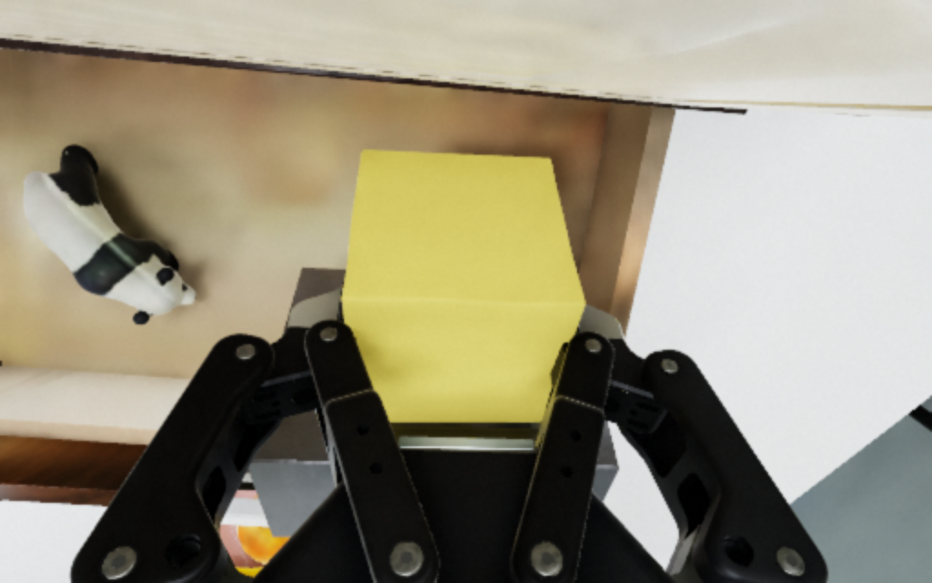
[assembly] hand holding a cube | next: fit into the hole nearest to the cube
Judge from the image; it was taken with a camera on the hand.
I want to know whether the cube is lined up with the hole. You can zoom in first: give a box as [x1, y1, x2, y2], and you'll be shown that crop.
[260, 180, 630, 550]
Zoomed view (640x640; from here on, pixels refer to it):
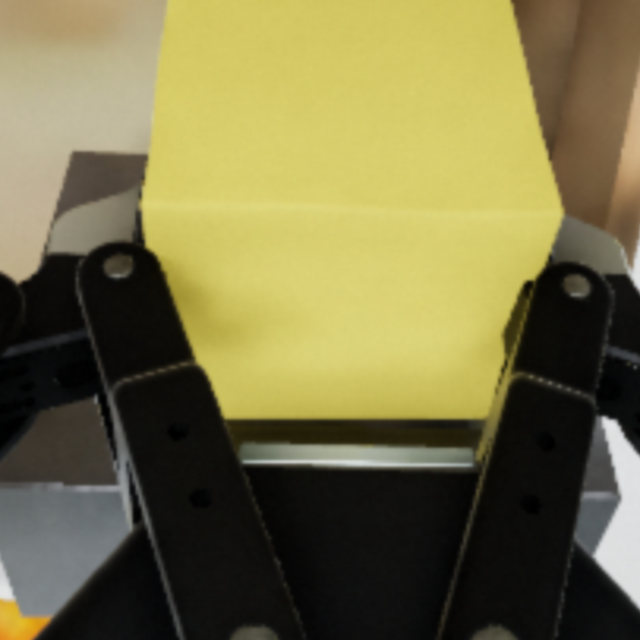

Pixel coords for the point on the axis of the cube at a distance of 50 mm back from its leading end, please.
(342, 111)

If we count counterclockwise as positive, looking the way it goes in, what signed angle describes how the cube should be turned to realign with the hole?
-2°

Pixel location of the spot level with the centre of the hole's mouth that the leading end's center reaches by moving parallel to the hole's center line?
(324, 297)

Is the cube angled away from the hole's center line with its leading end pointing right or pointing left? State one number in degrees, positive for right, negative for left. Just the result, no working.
-1

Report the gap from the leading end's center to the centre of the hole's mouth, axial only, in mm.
3 mm

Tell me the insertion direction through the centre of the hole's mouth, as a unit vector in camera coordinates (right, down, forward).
[-0.07, 0.73, 0.68]

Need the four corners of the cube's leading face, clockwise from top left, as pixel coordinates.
(189, 175), (452, 181), (487, 422), (166, 422)

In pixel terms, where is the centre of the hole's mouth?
(337, 297)

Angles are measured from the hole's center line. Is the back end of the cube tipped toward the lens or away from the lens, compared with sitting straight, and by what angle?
Toward the lens, 5°

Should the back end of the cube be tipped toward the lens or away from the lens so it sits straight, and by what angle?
Away from the lens, 5°

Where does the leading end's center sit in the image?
(325, 288)

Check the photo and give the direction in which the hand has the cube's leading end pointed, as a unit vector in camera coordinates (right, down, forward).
[-0.08, 0.66, 0.74]

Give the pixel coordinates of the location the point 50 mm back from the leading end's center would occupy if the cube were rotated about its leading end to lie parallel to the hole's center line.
(340, 93)

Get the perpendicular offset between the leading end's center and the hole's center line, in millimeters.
3 mm
